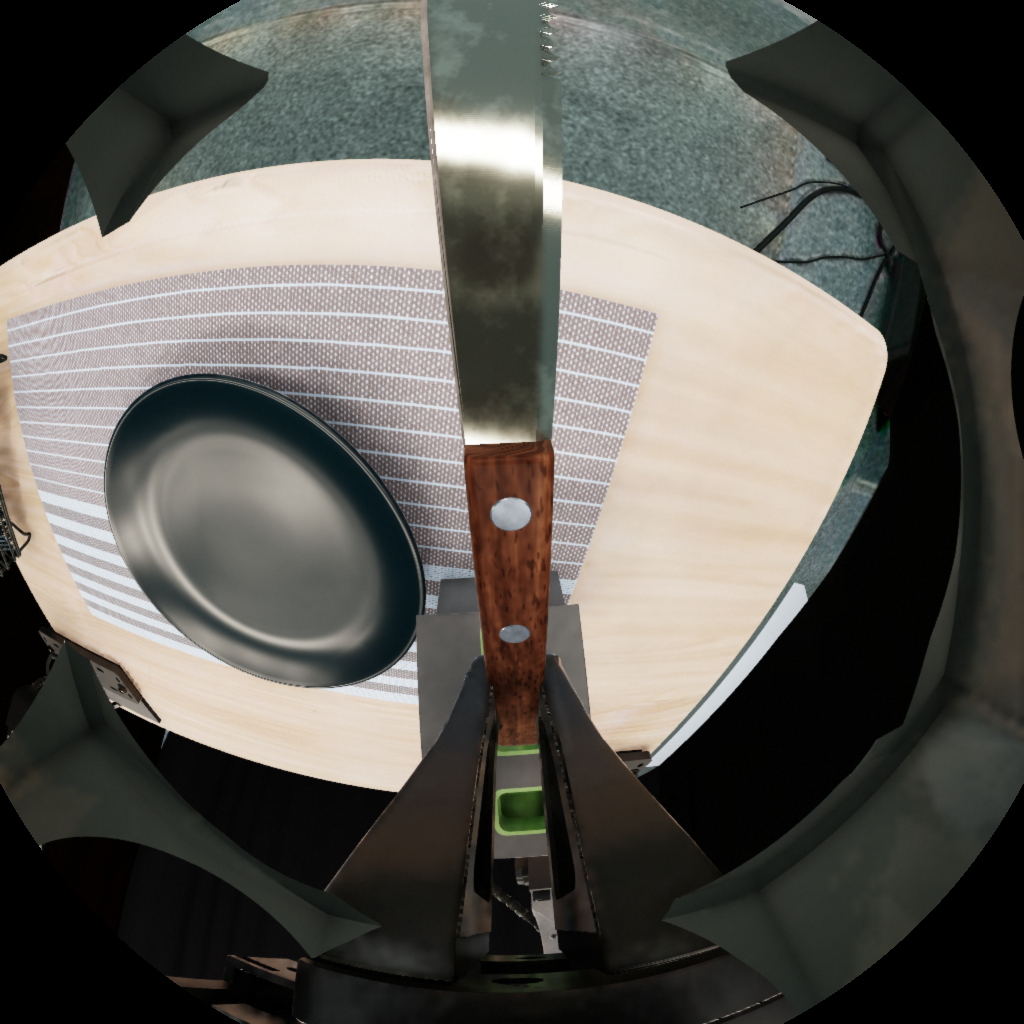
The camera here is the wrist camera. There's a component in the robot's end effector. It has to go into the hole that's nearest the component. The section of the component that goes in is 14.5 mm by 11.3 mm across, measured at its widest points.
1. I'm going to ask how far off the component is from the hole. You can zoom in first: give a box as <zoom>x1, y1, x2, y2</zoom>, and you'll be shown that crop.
<zoom>400, 650, 620, 870</zoom>
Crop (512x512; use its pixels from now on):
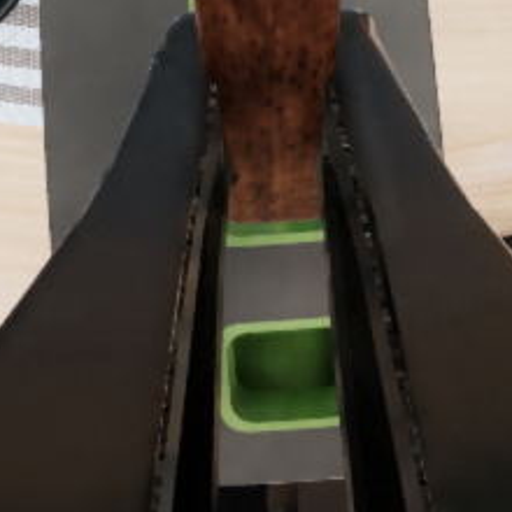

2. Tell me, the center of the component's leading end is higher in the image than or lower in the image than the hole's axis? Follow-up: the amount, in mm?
Higher, 2 mm

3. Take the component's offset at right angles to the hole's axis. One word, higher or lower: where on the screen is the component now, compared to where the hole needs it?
higher
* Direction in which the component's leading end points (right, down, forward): [0.02, 0.80, 0.60]

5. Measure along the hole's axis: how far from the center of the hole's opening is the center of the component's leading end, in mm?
Unclear from nearly end-on: probably 13 to 29 mm. A look from the side would help.

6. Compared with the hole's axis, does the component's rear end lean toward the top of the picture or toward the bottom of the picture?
Up

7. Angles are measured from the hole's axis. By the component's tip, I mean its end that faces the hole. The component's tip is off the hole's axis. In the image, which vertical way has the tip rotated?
Down

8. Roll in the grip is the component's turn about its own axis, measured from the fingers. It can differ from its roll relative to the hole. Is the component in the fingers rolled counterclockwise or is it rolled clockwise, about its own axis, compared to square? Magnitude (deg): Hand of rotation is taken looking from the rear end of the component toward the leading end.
Counterclockwise, 1°
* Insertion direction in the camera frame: [0.02, 0.42, 0.91]
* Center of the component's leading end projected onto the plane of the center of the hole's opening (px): (274, 174)
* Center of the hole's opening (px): (275, 185)
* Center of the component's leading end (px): (273, 192)
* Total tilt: 28°
